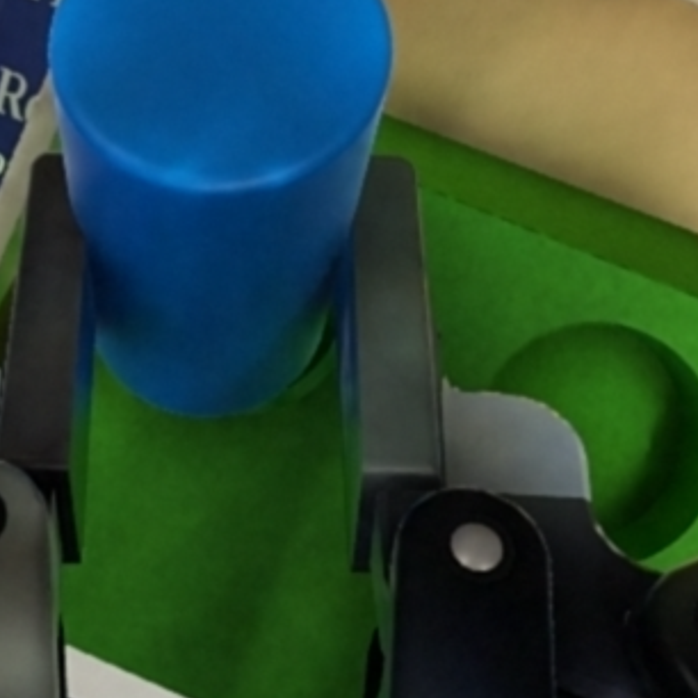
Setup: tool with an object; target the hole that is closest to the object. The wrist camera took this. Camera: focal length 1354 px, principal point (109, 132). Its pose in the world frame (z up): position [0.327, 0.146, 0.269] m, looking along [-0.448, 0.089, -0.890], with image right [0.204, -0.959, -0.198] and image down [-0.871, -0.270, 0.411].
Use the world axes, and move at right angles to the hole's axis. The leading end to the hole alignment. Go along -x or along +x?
+x
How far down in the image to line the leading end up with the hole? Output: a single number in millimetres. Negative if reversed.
0
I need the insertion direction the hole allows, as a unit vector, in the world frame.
[-0.48, 0.00, -0.88]
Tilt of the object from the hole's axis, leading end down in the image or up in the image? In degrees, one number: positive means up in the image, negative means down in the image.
-26
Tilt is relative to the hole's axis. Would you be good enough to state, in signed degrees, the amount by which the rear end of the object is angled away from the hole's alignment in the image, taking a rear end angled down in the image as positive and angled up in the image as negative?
-26°
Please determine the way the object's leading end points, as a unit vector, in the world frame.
[-0.81, -0.10, -0.58]
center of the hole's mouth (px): (238, 295)
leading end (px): (205, 302)
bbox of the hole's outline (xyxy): [122, 177, 356, 415]
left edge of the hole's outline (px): (119, 295)
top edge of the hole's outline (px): (237, 176)
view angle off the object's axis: 22°
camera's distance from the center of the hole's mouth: 17.4 cm
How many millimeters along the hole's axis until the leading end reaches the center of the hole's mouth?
Hard to tell when looking along the axis: roughly 0 to 17 mm. A look from the side would help.
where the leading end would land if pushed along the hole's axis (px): (206, 299)
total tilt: 26°
